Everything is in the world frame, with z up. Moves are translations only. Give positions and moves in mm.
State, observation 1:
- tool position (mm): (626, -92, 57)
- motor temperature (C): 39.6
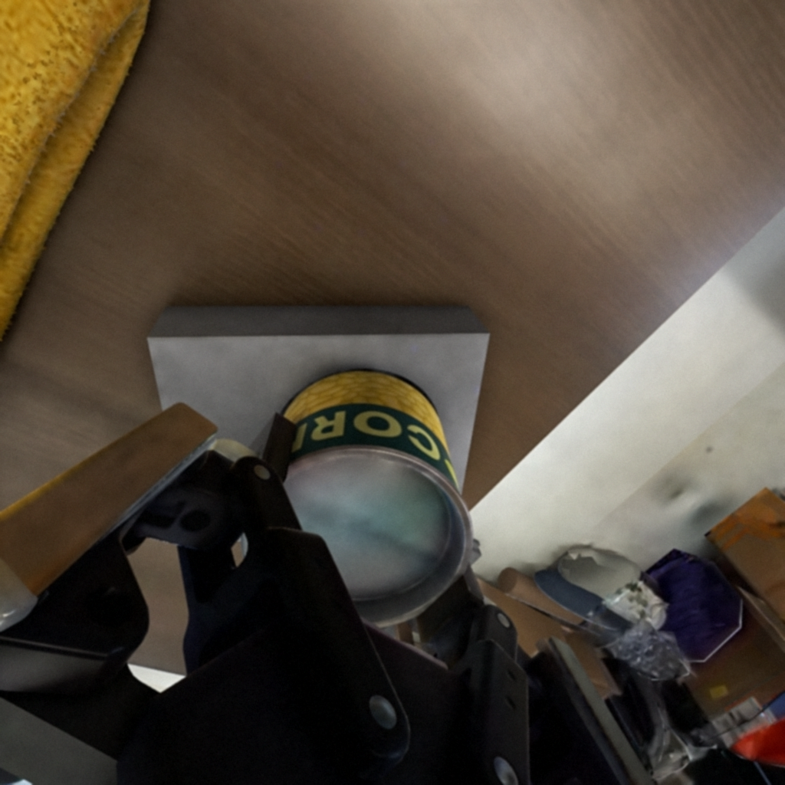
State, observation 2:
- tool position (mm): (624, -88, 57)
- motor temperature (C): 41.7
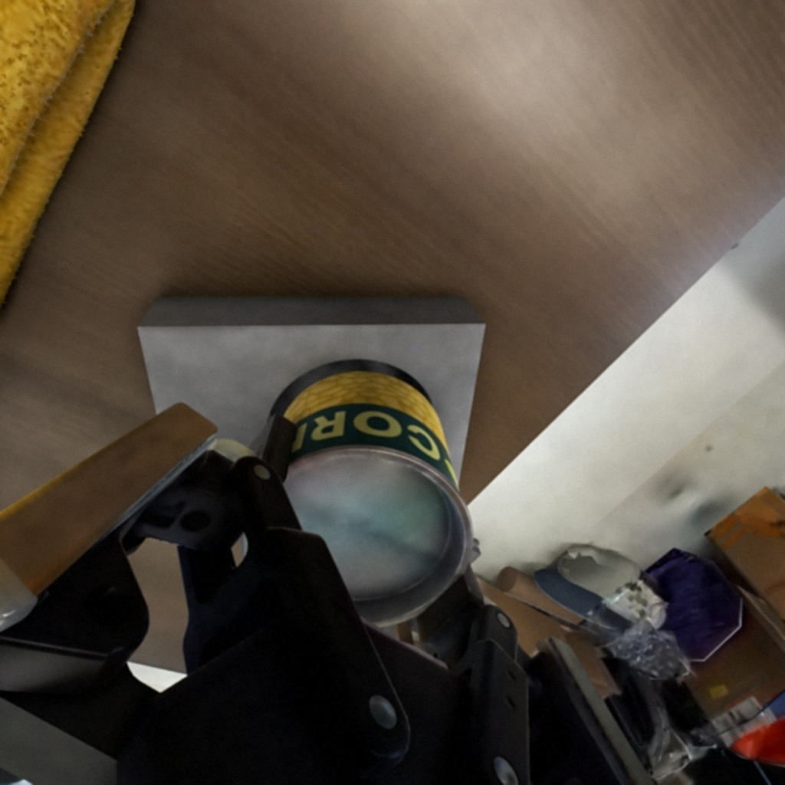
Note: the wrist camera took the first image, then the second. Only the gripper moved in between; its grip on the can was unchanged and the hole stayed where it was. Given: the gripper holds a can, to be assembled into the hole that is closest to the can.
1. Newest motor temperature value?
41.7 C
